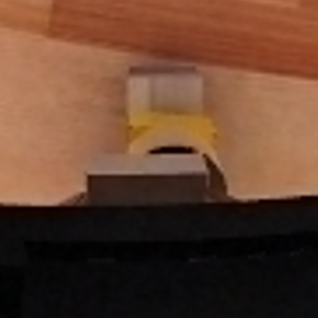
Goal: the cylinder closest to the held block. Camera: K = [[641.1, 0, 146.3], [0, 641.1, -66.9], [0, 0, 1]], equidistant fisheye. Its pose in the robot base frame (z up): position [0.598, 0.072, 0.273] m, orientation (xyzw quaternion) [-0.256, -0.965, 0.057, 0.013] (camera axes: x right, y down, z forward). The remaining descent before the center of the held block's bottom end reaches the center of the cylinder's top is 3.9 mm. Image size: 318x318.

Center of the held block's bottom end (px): (146,204)
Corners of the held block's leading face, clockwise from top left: (88,154), (202,152), (201,249), (92,251)
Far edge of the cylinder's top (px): (176,248)
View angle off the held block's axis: 24°
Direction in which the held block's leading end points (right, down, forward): [-0.02, 0.00, 1.00]
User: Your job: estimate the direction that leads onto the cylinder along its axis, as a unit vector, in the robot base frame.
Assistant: [0.00, 0.00, -1.00]
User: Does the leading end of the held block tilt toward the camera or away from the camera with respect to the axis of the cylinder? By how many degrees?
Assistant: Toward, 7°
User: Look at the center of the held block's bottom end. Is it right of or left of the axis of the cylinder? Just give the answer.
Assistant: Left
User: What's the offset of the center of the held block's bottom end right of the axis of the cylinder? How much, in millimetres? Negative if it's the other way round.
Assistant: -7
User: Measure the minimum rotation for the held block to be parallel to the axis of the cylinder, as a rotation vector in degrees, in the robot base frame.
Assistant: [6, -2, 0]
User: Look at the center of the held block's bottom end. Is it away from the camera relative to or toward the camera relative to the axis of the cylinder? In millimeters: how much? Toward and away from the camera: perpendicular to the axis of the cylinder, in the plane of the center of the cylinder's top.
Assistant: 0 mm
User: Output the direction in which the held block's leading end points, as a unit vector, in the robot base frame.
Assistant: [-0.04, -0.11, -0.99]
